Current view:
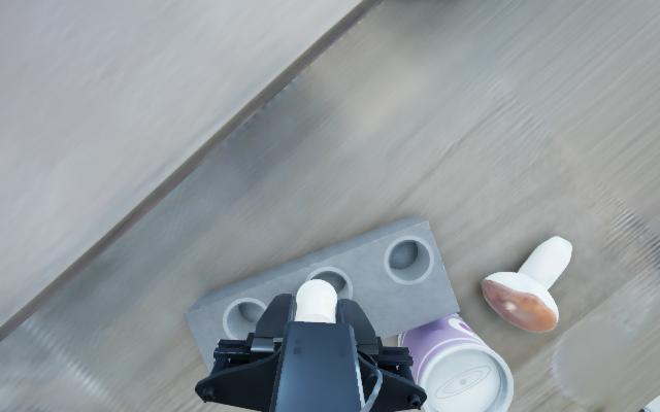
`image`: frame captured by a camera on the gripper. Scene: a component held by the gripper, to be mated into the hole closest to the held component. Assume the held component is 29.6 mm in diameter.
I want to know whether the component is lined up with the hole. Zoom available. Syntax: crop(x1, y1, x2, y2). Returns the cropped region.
crop(250, 250, 360, 360)
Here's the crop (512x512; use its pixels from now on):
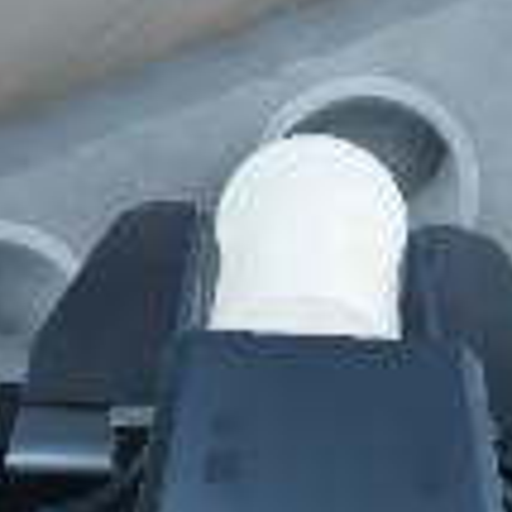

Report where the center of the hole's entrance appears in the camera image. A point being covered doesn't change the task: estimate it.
(363, 190)

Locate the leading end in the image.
(311, 223)

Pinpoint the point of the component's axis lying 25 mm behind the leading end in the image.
(306, 306)

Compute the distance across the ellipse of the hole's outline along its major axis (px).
194 px

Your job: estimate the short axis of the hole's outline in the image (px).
187 px

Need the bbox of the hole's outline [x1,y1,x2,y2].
[267, 95, 460, 283]

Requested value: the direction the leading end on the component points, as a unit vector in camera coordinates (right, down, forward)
[-0.01, -0.15, 0.99]

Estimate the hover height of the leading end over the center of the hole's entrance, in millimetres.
1.4 mm

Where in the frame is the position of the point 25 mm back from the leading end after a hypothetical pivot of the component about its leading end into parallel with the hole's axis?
(305, 293)

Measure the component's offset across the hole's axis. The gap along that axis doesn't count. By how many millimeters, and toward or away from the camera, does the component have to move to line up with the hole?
5.2 mm toward the camera.

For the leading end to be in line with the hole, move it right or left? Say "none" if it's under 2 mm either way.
Right

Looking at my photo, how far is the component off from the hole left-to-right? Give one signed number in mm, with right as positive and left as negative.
-8.1 mm

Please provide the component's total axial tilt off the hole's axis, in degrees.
4 degrees
